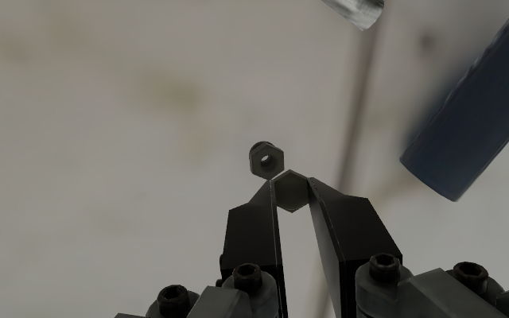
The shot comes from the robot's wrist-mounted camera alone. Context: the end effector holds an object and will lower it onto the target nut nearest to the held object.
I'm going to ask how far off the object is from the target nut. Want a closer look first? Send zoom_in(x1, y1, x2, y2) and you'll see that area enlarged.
zoom_in(230, 110, 330, 210)
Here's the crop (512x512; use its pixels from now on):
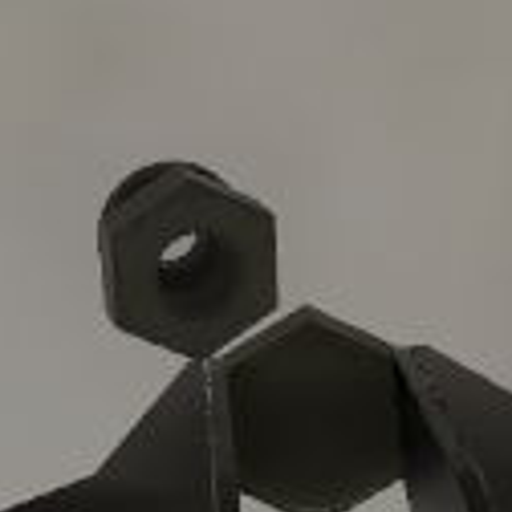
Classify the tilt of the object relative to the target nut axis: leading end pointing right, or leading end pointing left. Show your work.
Leading end at [309, 403]
10 mm back along its center line: [321, 461]
If it were straight, that would be at [356, 457]
The difference has a component of 32.9 px left
At about 15.06 px/mm, that's 32.9 / 15.06 = 2.2 mm
Its back end leans asin(2.2 / 10) = 13° that way, so its leading end points right
So: right
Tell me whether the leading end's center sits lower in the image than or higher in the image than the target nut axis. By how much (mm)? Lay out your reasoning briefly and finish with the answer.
Leading end at [309, 403], target nut at [199, 274]
Gap along the axis ≈ 30.5 mm
Pushed straight on, it lands at [198, 276]
Its miss has a component of 2.7 px toward the bottom of the picture
Scale that way ≈ 11.61 px/mm
Offset = 2.7 / 11.61 = 0.2 mm
So: 0.2 mm lower
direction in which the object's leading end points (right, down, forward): [0.00, -0.30, 0.96]
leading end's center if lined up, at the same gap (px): [309, 400]
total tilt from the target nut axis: 13°
